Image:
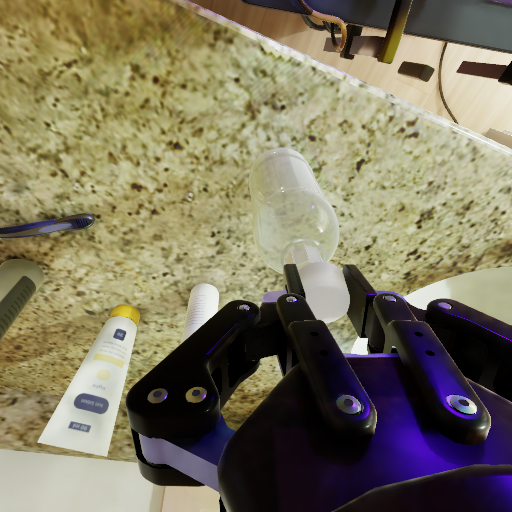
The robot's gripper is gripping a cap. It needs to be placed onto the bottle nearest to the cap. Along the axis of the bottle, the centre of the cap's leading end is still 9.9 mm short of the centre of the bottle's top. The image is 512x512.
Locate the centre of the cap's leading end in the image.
(318,281)
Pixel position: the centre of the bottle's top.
(308,275)
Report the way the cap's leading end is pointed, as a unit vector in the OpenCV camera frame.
[0.02, -0.58, 0.81]
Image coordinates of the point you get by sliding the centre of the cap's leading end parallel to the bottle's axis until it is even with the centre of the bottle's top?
(314,270)
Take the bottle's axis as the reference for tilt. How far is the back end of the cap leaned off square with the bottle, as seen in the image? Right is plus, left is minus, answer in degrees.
-4°
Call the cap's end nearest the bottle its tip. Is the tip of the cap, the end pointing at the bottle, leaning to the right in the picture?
Yes
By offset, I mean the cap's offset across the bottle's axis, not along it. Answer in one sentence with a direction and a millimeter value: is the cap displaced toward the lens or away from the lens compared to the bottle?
It is displaced 2.1 mm toward the lens.
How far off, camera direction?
2.1 mm too close to the camera.
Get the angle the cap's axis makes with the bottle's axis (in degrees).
4°
